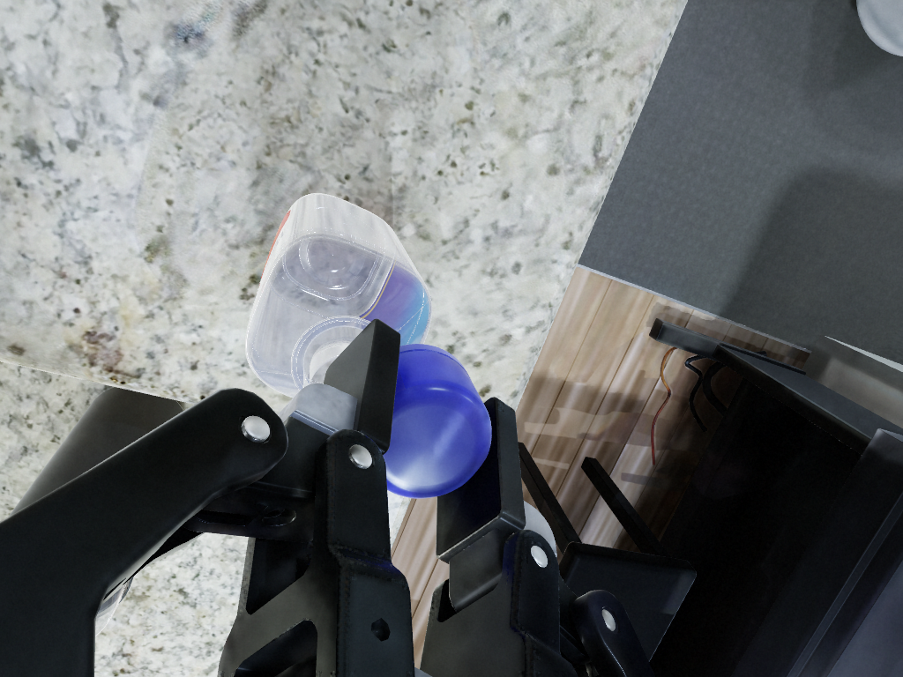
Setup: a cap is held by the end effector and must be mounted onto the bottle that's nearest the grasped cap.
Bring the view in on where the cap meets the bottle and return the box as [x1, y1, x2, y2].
[260, 210, 550, 500]
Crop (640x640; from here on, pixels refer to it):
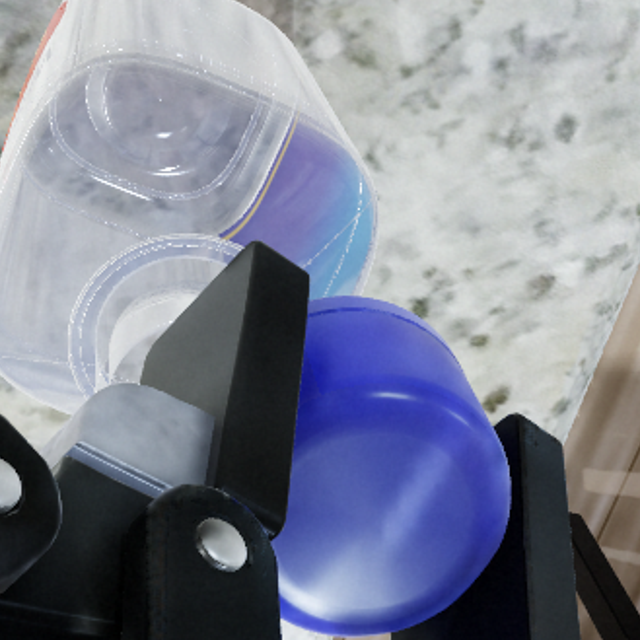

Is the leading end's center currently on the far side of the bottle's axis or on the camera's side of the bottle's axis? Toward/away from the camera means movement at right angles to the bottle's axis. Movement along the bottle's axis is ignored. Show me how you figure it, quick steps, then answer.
Leading end at (337, 418), bottle at (192, 400)
Gap along the axis ≈ 24.8 mm
Pushed straight on, it lands at (310, 334)
Its miss has a component of 38.8 px towards the camera
Scale that way ≈ 6.89 px/mm
Offset = 38.8 / 6.89 = 5.6 mm
Answer: Camera's side

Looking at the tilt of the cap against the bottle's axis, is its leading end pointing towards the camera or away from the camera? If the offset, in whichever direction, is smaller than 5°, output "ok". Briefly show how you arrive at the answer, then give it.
If it were straight, the cap would be seen about 28° from end-on
It's seen about 28° from end-on
Its rear end leans 28 - 28 = 0°
Answer: ok
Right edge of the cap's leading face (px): (465, 388)
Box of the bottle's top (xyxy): [94, 311, 287, 484]
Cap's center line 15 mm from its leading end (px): (359, 481)
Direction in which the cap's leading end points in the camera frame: [-0.21, -0.35, 0.91]
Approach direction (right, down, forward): [-0.20, -0.35, 0.91]
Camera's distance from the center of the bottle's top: 18.2 cm
